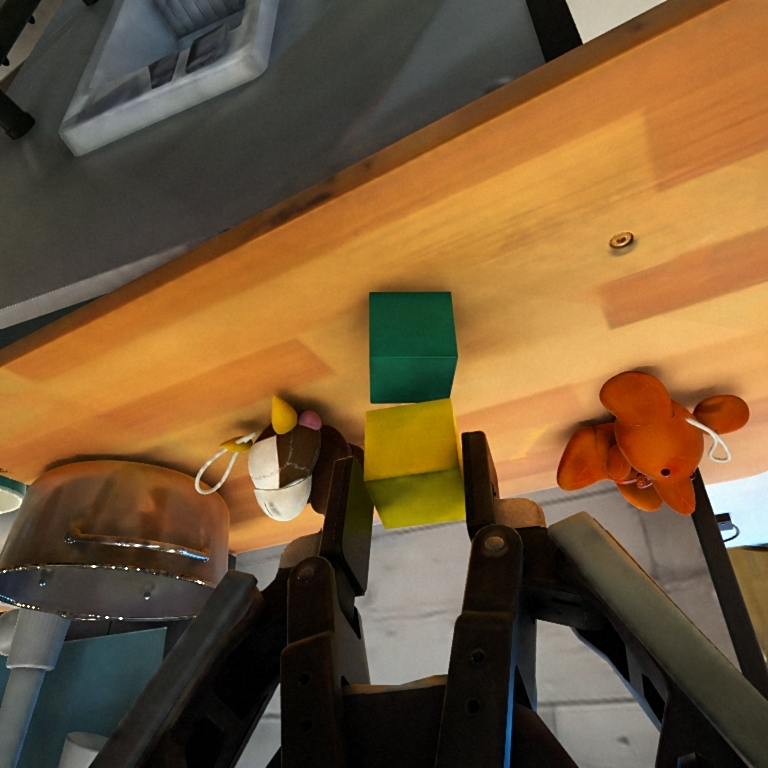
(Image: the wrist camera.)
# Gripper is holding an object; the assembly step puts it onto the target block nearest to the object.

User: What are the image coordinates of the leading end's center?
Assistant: x=415, y=431

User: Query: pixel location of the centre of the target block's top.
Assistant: x=411, y=382

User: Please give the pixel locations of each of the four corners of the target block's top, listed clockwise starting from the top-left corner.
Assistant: x=368, y=357, x=459, y=357, x=449, y=404, x=369, y=404

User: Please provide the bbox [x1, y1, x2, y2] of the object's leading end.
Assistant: [364, 396, 462, 461]

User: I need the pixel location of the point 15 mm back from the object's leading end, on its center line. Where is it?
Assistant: x=417, y=465

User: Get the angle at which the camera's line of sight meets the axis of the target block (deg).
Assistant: 57 deg

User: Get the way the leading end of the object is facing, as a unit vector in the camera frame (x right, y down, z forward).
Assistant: [-0.01, -0.71, 0.71]

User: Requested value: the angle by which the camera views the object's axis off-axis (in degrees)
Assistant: 50 deg

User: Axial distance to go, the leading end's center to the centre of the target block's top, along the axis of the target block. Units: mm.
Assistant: 13.1 mm

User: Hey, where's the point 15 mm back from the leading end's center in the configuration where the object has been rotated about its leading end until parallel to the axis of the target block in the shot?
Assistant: x=417, y=470

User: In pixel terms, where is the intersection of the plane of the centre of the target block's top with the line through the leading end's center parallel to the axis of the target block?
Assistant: x=413, y=399

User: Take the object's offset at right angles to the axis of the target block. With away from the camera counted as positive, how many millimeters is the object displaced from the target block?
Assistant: 11.4 mm

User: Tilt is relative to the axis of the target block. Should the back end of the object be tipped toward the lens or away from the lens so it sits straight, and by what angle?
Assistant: Away from the lens, 12°

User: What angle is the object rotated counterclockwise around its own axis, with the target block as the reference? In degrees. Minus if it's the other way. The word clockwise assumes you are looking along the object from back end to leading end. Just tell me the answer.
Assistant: 13

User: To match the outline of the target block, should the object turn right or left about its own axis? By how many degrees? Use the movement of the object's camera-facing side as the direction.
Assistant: Right, 13 deg

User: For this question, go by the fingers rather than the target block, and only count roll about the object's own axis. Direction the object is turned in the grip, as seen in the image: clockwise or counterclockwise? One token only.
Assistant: clockwise

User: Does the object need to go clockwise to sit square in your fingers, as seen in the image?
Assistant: No
